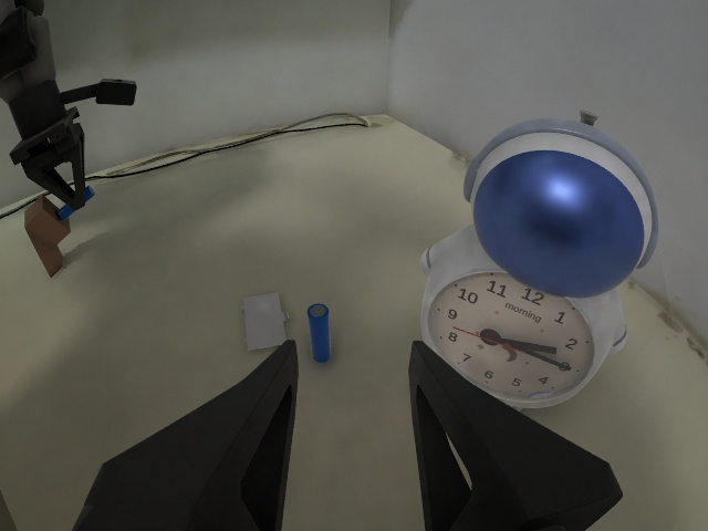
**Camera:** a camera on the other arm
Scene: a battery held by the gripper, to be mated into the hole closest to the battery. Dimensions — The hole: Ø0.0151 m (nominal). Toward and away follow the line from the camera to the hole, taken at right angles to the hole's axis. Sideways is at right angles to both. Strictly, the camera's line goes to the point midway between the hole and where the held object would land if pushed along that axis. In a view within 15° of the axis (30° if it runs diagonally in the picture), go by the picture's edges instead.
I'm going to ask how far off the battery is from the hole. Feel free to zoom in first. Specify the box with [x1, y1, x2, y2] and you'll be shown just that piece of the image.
[20, 150, 140, 270]
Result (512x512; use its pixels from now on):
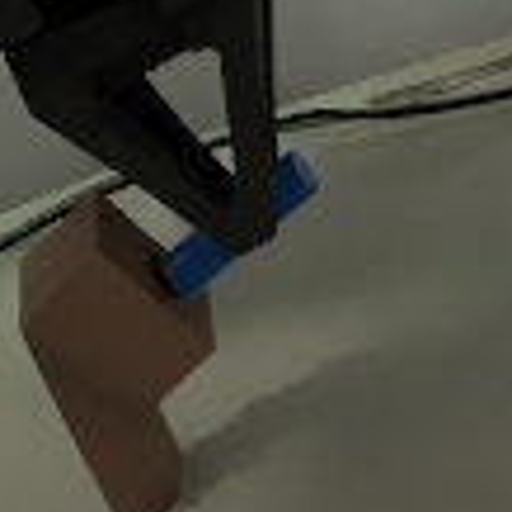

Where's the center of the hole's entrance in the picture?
(165, 276)

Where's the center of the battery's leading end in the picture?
(175, 279)

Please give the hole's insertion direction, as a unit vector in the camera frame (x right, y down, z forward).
[-0.79, 0.58, -0.19]

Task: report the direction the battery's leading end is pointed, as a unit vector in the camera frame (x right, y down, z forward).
[-0.80, 0.55, -0.22]

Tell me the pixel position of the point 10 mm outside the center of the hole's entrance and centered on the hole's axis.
(189, 254)

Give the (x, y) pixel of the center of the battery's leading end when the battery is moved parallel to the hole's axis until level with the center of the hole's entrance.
(167, 287)

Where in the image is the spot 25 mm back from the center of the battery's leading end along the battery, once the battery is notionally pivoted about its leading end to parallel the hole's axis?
(237, 221)

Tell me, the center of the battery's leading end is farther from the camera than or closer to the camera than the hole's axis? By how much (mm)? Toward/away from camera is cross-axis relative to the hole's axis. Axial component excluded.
Can't tell exactly from this view: probably between 6.0 mm closer and 9.0 mm farther. A closer look or another angle would help.
